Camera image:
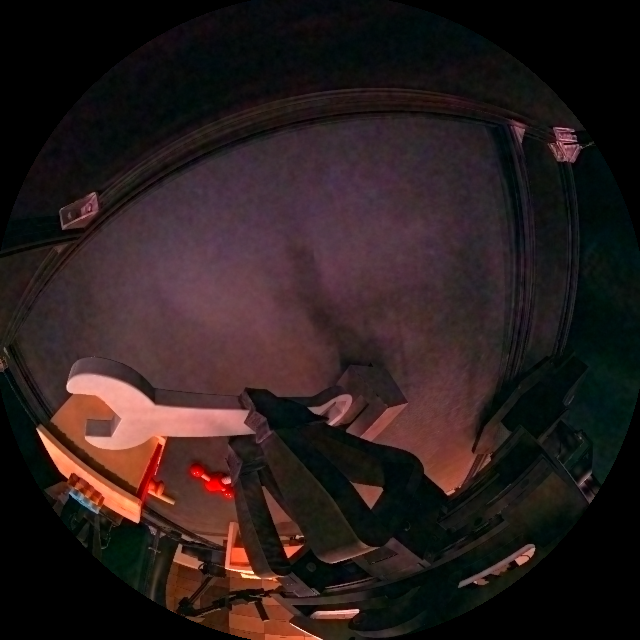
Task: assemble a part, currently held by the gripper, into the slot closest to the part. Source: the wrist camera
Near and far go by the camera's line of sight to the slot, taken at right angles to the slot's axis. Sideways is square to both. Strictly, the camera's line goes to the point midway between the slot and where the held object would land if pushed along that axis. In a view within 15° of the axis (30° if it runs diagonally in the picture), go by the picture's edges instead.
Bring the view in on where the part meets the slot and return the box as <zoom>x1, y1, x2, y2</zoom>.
<zoom>120, 250, 440, 570</zoom>
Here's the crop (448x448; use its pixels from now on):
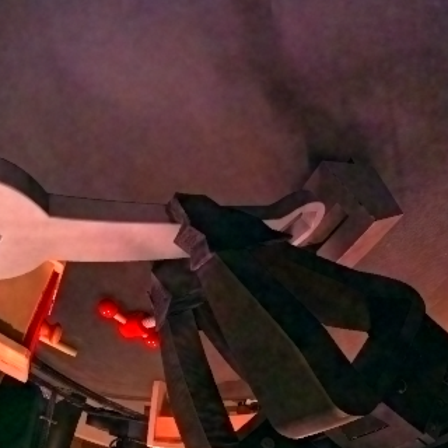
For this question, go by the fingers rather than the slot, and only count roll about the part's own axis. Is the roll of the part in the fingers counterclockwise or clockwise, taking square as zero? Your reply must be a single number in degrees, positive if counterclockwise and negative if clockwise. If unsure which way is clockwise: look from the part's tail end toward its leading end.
3
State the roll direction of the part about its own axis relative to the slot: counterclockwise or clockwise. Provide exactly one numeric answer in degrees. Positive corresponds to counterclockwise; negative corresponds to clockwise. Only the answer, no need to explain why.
4
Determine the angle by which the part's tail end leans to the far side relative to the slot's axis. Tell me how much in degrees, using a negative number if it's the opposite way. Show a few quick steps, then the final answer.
Leading end at (311, 220)
50 mm back along its center line: (243, 228)
If it were straight, that would be at (238, 228)
The difference has a component of 4.6 px to the near side
At about 1.5 px/mm, that's 4.6 / 1.5 = 3.1 mm
Its tail end leans asin(3.1 / 50) = 4° that way, so its leading end points to the far side
Answer: -4
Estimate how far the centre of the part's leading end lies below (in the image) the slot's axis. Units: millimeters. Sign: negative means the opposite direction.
-7.6
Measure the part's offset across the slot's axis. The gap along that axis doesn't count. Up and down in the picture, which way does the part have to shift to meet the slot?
Down
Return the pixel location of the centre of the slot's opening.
(322, 233)
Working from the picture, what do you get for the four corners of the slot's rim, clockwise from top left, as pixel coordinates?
(337, 202), (349, 216), (307, 261), (297, 247)
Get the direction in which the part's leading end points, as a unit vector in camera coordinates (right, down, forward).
[0.64, 0.23, 0.73]
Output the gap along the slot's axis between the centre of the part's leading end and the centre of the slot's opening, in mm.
7.3
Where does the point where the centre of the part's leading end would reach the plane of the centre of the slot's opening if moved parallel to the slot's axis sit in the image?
(319, 219)
